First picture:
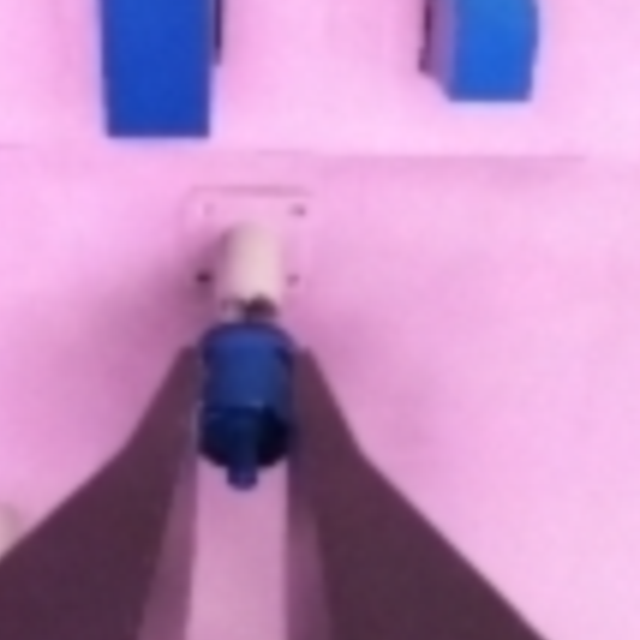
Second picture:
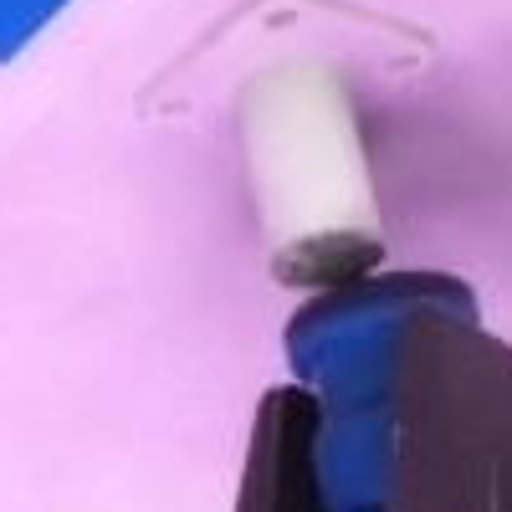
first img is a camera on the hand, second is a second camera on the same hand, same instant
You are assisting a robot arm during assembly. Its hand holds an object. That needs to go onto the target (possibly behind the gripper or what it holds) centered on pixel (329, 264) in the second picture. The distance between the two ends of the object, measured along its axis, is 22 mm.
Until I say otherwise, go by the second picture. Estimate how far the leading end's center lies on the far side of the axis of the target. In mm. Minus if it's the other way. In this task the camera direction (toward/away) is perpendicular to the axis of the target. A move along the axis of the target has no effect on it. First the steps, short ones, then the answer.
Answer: The second picture: leading end at [377, 311], target at [329, 264]
The first picture: leading end at [246, 356], target at [247, 317]
Let g be the gap along the axis, d the offset away from the second picture's camera, and s the offset to the right in the second picture
s ≈ 2.6 mm
In the second picture it looks 4.1 mm out along the axis: 0.9 g + 0.43 d - 0.01 s = 4.1
In the first picture it looks -0.1 mm across the axis (right is positive): -0.68 d + 0.74 s = -0.1
Solving: g = 3.2 mm, d = 3.0 mm
Final answer: +3.0
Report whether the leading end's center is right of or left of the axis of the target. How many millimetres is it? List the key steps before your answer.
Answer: Leading end at [377, 311], target at [329, 264]
Gap along the axis ≈ 3.1 mm
Pushed straight on, it lands at [368, 273]
Its miss has a component of 36.2 px right
Scale that way ≈ 13.99 px/mm
Offset = 36.2 / 13.99 = 2.6 mm
Final answer: Right, 2.6 mm
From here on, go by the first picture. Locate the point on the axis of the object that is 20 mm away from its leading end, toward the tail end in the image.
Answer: [242, 471]
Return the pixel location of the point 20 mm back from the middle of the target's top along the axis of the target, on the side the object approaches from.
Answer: [246, 429]
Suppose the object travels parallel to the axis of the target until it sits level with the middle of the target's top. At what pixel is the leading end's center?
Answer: [246, 339]
